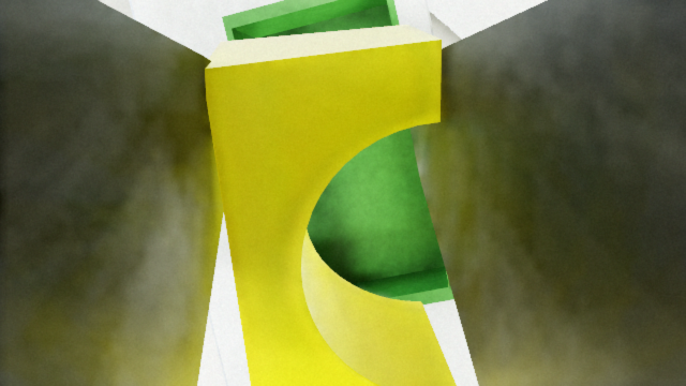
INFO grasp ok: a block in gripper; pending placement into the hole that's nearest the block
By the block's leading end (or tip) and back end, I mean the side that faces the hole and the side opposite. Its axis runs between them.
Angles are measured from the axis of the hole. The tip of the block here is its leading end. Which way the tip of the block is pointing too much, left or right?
It points too much to the left.
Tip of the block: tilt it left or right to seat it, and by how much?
Right by 12°
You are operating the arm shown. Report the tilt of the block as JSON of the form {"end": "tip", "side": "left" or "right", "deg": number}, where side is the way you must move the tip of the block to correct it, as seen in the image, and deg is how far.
{"end": "tip", "side": "right", "deg": 12}
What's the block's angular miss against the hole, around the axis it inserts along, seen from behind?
8 degrees clockwise
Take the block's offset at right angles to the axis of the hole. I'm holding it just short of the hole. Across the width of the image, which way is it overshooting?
To the right.
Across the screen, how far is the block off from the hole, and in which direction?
1.9 mm to the right
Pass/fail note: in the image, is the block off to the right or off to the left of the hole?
Off to the right
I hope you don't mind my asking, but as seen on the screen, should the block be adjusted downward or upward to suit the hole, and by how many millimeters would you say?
Upward, 7.1 mm
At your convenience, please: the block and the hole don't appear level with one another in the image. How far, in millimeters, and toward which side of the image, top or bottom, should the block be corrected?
Toward the top, 7.1 mm
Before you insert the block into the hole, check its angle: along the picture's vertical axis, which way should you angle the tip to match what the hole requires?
Down
